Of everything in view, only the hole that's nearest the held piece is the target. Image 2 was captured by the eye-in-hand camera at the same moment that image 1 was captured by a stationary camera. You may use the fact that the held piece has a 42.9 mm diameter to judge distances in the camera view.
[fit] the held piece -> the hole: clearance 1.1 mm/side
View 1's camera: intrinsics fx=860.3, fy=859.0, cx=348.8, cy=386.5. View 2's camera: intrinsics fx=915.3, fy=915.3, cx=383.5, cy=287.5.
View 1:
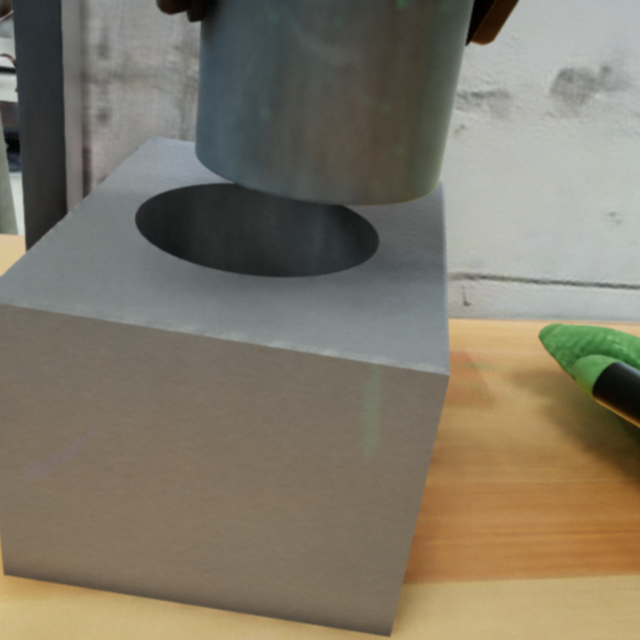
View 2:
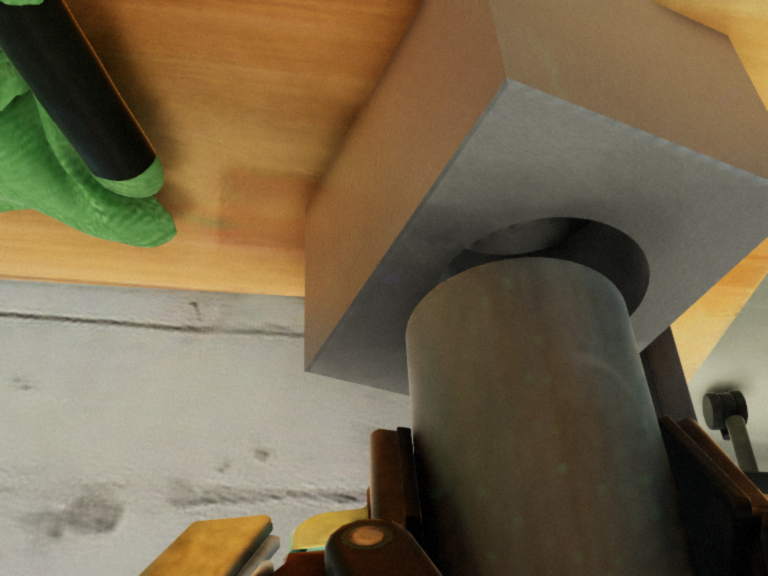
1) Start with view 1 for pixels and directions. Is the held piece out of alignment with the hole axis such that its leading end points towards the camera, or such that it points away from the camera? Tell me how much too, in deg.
1.2° towards

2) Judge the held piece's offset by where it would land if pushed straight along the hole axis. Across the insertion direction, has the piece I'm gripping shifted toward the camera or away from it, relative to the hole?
It has shifted toward the camera.

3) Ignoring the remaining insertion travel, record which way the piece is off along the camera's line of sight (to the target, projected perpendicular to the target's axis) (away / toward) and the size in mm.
Toward, 2.6 mm
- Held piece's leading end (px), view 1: (318, 164)
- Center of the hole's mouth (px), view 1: (259, 225)
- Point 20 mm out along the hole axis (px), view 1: (268, 116)
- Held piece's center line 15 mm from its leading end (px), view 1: (328, 76)
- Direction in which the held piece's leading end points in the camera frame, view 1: [-0.13, 0.85, 0.50]
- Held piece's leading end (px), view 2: (515, 329)
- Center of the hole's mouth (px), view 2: (541, 293)
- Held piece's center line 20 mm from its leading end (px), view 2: (530, 417)
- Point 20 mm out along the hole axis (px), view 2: (557, 371)
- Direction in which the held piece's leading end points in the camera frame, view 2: [-0.04, -0.77, 0.64]
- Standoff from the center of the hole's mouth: 13.5 mm
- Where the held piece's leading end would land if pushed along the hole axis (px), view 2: (505, 277)
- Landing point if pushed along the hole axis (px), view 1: (309, 236)
